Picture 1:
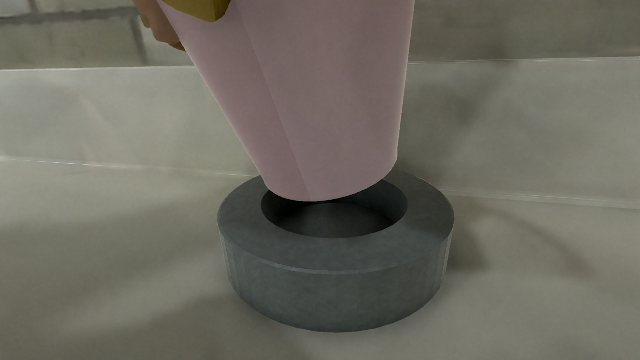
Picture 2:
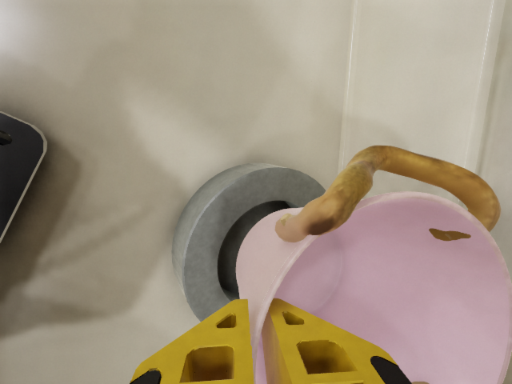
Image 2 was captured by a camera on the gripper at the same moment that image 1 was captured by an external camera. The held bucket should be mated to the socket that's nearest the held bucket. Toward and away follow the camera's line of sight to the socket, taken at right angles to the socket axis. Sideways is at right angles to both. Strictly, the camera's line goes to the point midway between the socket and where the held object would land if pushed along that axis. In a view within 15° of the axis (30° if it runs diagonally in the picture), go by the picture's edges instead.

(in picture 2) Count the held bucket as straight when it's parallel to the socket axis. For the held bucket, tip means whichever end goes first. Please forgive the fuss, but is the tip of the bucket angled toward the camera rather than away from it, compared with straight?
No
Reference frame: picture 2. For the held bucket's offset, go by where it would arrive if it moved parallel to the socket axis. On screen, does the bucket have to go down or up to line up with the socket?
Down
